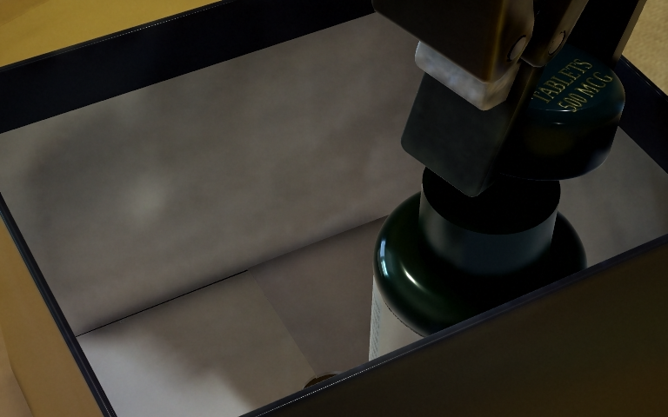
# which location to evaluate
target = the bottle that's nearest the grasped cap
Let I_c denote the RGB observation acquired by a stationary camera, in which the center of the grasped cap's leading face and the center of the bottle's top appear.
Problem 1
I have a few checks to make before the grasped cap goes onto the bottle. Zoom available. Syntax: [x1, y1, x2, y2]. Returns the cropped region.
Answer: [288, 0, 668, 380]
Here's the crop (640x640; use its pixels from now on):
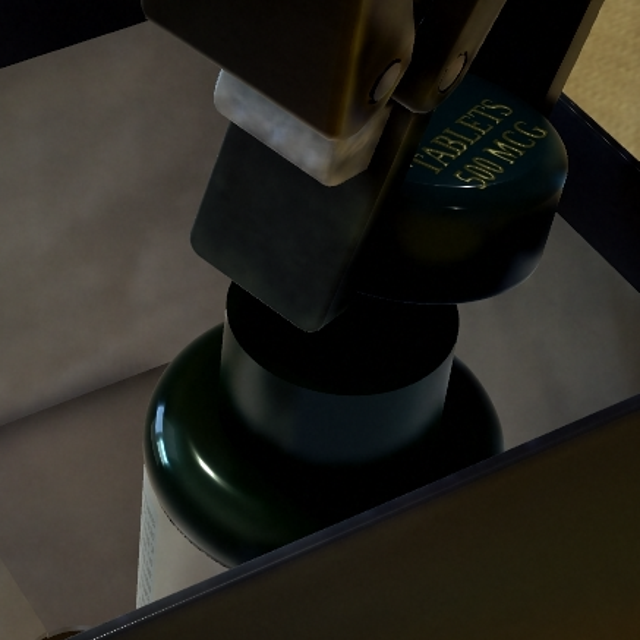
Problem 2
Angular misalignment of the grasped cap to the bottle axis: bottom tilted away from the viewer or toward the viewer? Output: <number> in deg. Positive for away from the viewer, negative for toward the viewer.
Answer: -11
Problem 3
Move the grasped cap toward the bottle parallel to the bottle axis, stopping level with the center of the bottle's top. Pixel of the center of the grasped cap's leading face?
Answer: (390, 253)
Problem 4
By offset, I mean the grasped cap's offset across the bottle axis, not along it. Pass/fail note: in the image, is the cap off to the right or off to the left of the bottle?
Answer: Off to the right
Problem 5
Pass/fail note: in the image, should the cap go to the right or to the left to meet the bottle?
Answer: To the left
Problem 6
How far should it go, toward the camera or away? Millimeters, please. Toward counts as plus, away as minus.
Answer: +12.4 mm
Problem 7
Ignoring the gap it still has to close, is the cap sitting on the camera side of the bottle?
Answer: No
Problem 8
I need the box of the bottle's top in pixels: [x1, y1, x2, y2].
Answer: [226, 232, 459, 394]
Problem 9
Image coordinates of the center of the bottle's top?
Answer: (342, 310)
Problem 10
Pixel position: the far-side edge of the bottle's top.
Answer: (355, 232)
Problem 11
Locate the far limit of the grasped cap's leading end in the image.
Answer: (403, 153)
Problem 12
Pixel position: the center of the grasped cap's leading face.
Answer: (395, 223)
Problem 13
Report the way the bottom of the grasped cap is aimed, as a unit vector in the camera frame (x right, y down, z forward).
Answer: [-0.12, 0.81, 0.58]
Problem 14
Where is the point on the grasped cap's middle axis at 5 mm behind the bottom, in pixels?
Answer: (403, 192)
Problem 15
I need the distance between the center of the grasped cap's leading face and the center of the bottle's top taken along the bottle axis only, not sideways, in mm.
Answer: 5.4
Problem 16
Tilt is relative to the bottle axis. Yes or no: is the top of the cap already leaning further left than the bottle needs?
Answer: no
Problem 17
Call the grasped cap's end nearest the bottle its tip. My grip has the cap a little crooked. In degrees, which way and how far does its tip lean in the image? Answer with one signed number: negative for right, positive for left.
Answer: 4°
